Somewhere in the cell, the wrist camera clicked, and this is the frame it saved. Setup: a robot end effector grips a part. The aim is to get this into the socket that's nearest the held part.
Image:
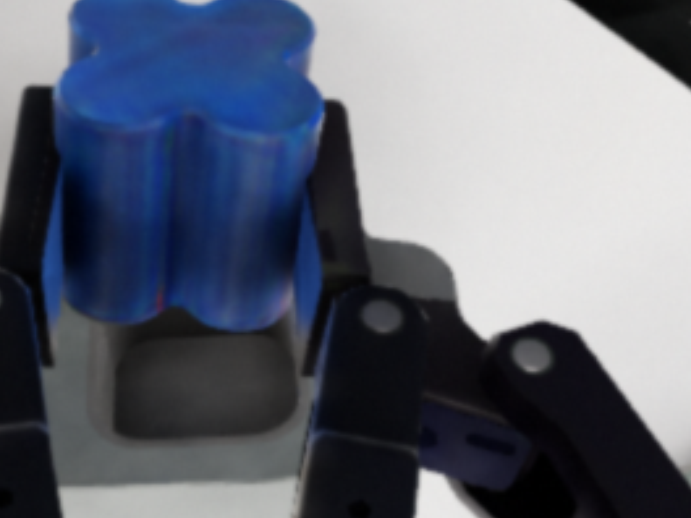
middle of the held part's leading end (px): (176, 250)
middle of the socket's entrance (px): (196, 354)
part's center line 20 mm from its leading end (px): (182, 158)
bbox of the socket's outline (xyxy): [96, 275, 299, 439]
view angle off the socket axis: 34°
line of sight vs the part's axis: 44°
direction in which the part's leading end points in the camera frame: [-0.12, 0.78, 0.61]
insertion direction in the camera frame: [0.01, 0.71, 0.70]
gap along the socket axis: 34.3 mm
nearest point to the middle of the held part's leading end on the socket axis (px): (177, 240)
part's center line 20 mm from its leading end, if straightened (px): (163, 167)
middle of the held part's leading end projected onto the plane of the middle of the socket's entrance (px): (195, 364)
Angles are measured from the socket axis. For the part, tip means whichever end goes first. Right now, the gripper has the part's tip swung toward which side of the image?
Left
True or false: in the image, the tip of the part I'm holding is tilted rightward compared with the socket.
False
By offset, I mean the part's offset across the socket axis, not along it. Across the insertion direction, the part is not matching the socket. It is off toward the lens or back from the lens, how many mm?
Toward the lens, 2.1 mm.
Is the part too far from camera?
No
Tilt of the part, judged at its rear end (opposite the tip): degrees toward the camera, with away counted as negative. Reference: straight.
-5°
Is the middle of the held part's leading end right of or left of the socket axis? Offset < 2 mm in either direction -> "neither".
neither
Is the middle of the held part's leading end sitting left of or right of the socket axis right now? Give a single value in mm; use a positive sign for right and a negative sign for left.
-0.4
